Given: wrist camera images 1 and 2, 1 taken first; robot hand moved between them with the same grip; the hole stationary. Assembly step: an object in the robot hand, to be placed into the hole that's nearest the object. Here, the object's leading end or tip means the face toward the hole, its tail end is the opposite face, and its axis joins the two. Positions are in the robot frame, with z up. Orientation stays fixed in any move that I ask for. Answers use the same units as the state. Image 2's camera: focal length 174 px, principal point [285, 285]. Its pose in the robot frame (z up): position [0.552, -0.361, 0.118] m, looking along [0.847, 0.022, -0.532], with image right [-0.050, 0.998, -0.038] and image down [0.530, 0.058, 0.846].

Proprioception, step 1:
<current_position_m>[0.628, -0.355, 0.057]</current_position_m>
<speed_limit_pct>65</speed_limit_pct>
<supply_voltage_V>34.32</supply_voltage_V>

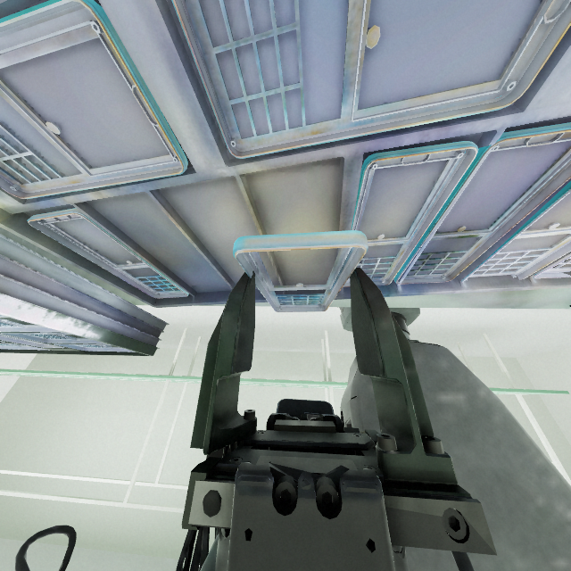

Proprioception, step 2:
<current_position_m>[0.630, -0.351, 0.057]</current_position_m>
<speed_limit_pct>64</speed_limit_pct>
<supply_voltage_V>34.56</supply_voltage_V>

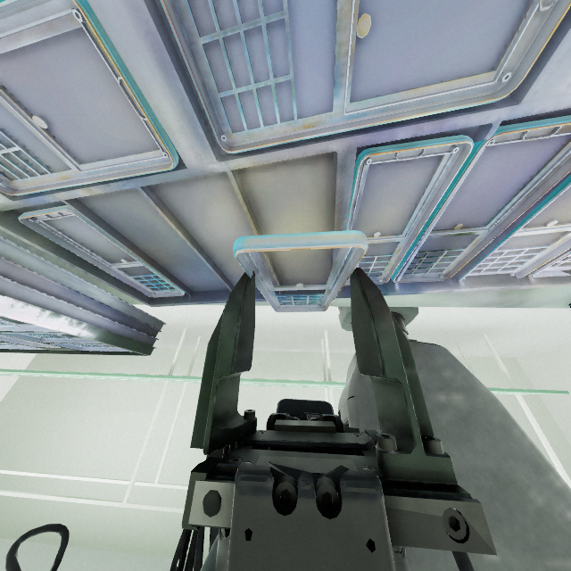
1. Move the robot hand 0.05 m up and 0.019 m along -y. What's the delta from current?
[0.000, -0.019, 0.050]
